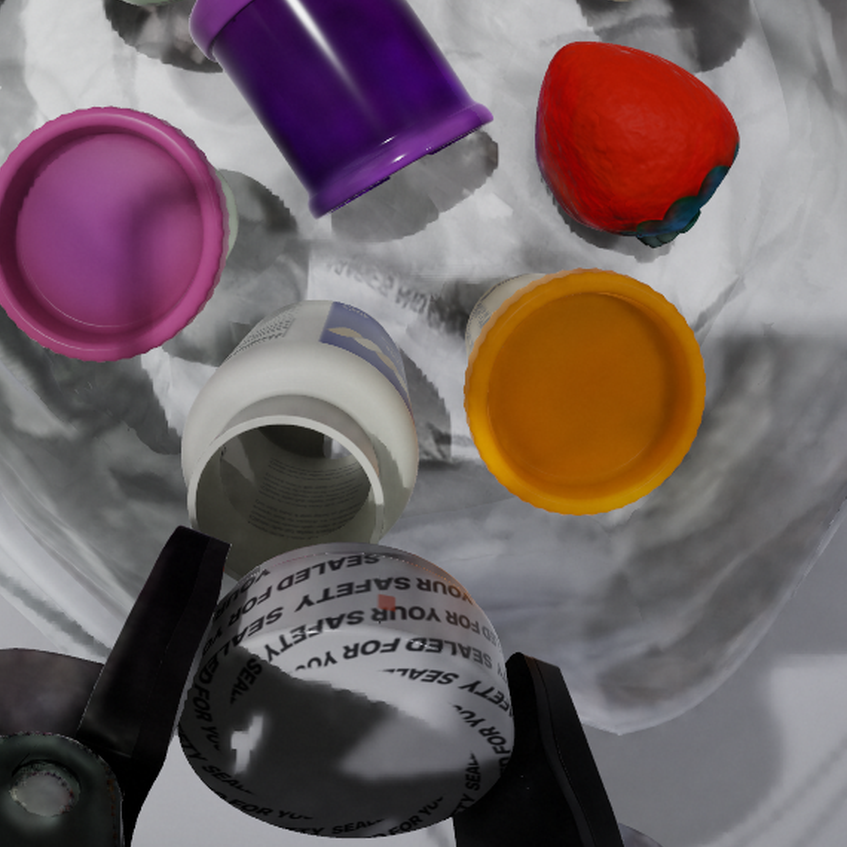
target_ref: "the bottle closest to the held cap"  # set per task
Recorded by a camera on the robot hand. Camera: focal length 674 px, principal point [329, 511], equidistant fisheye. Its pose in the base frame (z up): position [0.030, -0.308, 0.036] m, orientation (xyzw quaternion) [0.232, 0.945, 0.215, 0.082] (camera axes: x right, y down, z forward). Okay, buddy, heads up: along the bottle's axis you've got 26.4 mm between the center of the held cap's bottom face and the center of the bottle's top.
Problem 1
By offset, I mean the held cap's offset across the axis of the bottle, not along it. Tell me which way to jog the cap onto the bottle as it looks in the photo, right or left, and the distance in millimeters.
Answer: Left, 12.5 millimeters
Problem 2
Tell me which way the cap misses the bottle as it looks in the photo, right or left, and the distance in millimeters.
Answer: Right, 12.5 millimeters
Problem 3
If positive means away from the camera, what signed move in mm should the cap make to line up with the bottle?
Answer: -6.2 mm
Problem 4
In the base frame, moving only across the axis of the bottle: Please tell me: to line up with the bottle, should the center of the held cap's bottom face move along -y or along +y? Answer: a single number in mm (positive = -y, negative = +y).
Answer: 12.4
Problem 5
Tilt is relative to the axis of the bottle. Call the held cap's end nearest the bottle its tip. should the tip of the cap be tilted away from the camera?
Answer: yes
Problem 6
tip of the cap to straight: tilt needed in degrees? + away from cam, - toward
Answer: +5.1°
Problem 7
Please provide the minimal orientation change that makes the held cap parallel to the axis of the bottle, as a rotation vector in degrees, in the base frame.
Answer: [4, -3, 0]
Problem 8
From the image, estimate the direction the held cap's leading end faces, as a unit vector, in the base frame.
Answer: [-0.05, -0.08, -1.00]
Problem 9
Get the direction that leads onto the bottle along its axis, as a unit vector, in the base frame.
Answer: [0.00, 0.00, -1.00]
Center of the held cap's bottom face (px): [350, 653]
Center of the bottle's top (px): [284, 512]
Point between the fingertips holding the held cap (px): [352, 647]
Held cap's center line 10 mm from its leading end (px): [347, 708]
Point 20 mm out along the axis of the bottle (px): [268, 577]
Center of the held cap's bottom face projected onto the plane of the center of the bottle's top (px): [354, 555]
